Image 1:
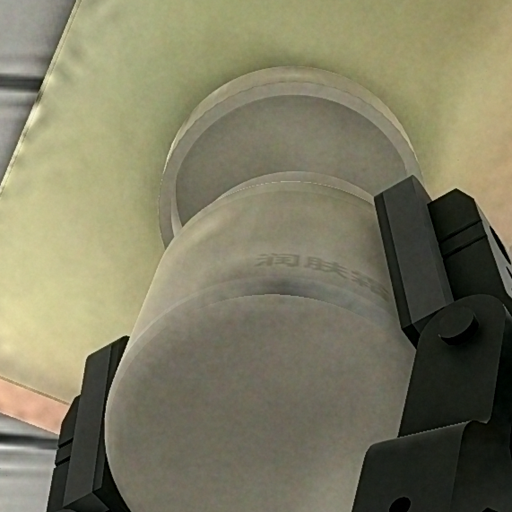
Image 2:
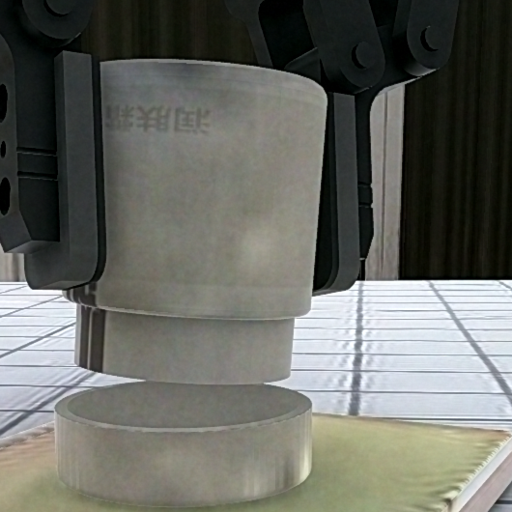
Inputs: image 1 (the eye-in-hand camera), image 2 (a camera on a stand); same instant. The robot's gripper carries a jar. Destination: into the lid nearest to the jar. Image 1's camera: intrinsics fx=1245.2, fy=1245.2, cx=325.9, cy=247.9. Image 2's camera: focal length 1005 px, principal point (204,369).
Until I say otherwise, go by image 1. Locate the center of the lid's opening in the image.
(293,213)
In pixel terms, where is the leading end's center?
(298,284)
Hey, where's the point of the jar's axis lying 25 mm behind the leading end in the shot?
(289,351)
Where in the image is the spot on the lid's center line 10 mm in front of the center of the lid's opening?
(294,233)
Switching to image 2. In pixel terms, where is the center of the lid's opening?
(183,401)
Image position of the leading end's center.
(182,366)
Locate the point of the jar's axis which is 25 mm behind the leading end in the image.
(190,236)
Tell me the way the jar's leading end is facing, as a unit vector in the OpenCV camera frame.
[-0.06, 0.99, 0.14]
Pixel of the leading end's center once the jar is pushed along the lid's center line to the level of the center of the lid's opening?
(182,389)
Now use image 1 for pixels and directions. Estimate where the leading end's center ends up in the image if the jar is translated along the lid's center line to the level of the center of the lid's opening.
(297,274)
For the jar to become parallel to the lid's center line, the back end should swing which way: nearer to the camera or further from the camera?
Nearer
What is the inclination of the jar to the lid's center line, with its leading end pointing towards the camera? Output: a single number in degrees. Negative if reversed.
2
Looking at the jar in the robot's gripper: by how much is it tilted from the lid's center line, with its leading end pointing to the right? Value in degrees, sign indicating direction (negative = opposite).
4
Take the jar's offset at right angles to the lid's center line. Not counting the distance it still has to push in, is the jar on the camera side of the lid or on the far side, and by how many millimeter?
On the far side, 11.5 mm.
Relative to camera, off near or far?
Far
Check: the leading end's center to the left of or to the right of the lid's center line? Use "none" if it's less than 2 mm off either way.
none
